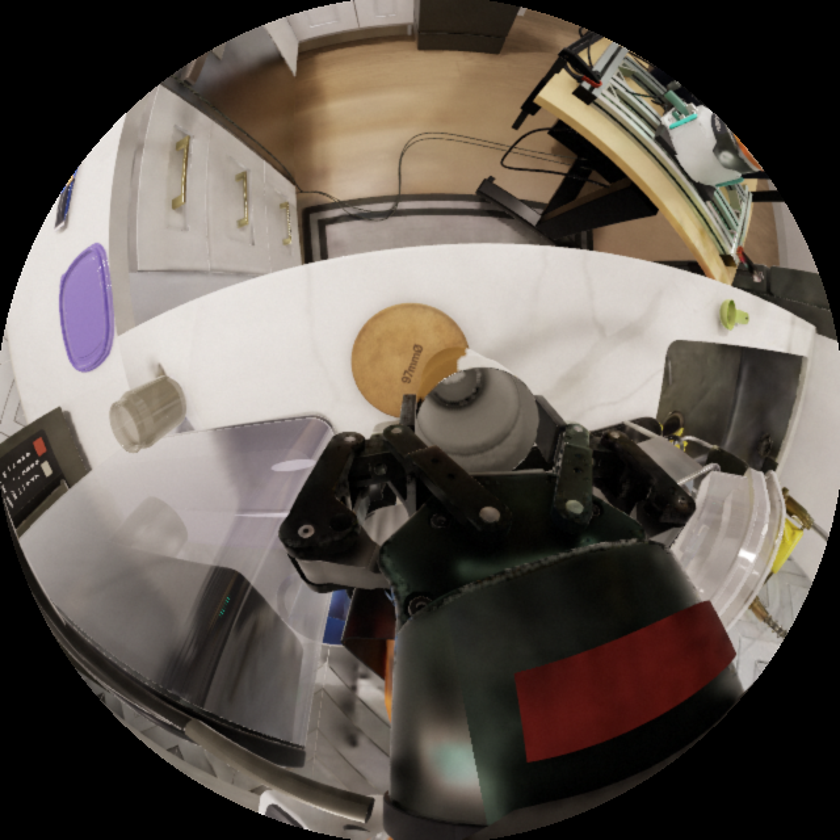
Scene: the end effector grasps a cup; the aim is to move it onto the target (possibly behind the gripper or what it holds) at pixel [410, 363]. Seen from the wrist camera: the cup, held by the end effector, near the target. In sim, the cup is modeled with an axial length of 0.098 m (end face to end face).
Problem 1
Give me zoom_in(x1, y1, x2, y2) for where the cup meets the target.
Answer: zoom_in(280, 180, 660, 560)
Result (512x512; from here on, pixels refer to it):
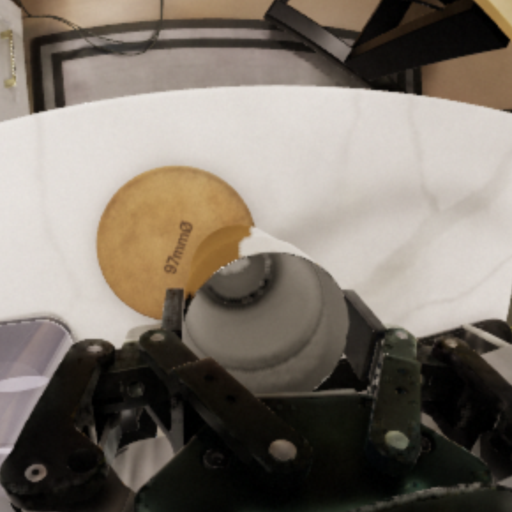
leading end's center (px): (235, 267)
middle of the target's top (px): (176, 247)
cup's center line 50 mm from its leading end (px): (248, 295)
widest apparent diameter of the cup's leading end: 77 px
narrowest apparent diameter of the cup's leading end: 73 px
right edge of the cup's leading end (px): (273, 267)
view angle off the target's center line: 12 deg
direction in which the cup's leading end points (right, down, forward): [-0.02, -0.40, 0.91]
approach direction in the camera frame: [-0.03, -0.39, 0.92]
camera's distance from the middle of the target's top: 24.1 cm
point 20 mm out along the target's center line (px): (176, 255)

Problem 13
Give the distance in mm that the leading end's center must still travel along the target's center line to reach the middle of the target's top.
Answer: Hard to tell when looking along the axis: about 0 to 16 mm. A look from the side would settle it.
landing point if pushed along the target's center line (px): (235, 266)

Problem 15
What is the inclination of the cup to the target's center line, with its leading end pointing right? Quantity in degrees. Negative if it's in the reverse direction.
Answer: 1

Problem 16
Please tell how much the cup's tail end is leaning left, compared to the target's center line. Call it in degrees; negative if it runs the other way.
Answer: 1

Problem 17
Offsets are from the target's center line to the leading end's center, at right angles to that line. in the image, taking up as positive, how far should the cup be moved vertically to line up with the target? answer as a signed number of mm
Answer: +11.8 mm

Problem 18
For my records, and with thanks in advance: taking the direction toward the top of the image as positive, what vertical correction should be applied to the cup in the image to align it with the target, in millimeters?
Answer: +11.8 mm
